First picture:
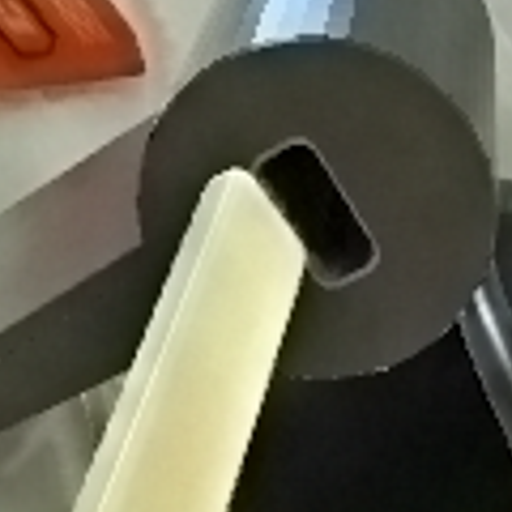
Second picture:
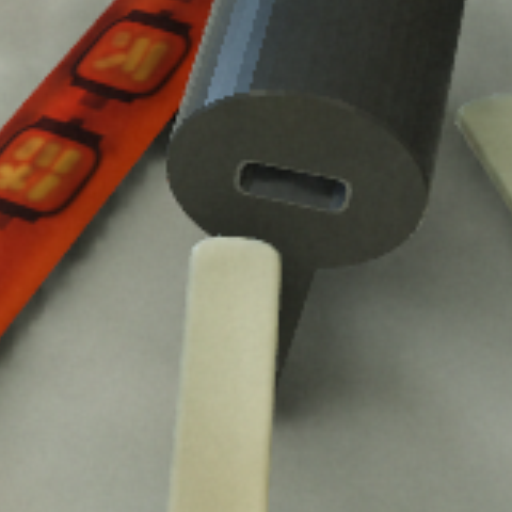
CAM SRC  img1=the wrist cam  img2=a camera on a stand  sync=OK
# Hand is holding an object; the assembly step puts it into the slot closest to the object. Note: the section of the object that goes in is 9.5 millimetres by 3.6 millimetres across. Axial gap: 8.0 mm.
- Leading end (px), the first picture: (261, 209)
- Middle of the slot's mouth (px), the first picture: (315, 213)
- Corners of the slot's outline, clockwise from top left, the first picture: (248, 169), (306, 137), (381, 258), (323, 288)
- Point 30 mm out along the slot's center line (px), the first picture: (282, 362)
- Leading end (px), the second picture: (236, 242)
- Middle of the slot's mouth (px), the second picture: (292, 186)
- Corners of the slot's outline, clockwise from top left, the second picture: (243, 160), (348, 181), (340, 212), (237, 191)
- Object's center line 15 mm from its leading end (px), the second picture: (226, 373)
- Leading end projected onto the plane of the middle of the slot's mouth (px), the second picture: (251, 186)
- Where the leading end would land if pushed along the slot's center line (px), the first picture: (270, 176)

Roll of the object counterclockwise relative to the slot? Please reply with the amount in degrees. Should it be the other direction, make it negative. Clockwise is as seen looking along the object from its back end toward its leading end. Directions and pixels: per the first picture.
+0.7

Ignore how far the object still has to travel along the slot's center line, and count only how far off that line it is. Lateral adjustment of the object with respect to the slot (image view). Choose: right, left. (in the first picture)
Right

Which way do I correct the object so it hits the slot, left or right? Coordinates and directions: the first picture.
right

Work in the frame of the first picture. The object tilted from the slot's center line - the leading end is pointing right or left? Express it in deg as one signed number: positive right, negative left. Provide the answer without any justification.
+2.6

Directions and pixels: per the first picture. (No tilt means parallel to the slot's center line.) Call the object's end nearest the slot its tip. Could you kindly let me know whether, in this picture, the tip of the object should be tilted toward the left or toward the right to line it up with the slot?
The tip should be tilted toward the left.

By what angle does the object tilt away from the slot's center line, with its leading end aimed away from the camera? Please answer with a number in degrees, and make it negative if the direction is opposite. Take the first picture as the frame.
-15.2

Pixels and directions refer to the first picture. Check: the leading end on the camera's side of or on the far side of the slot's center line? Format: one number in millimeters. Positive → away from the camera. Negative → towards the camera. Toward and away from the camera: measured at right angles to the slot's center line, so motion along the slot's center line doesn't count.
-2.0

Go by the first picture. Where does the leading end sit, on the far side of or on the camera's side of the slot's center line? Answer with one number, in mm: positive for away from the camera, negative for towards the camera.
-2.0

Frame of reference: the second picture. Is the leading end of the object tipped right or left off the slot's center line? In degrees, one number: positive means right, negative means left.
-9.3

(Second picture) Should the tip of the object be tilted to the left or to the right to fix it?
The tip should be tilted to the right.

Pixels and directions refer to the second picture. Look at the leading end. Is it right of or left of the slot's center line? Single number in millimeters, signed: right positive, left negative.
-4.1

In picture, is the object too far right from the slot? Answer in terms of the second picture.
No
